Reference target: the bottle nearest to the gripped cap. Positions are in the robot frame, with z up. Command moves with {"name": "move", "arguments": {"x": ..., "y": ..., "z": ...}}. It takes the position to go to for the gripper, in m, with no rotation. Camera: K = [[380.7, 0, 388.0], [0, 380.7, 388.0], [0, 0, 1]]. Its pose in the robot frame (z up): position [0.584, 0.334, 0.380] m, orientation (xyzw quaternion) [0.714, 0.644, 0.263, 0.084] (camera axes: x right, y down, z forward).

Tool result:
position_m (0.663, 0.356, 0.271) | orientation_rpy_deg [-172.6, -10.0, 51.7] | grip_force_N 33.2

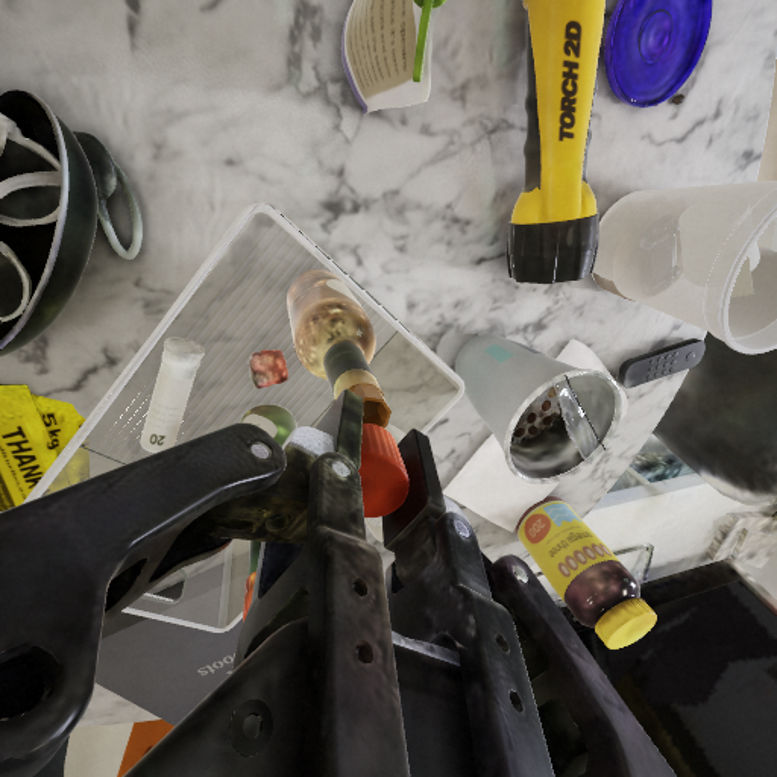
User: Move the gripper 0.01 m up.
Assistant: {"name": "move", "arguments": {"x": 0.663, "y": 0.356, "z": 0.281}}
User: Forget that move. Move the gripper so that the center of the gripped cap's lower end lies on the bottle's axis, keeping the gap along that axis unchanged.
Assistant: {"name": "move", "arguments": {"x": 0.666, "y": 0.363, "z": 0.271}}
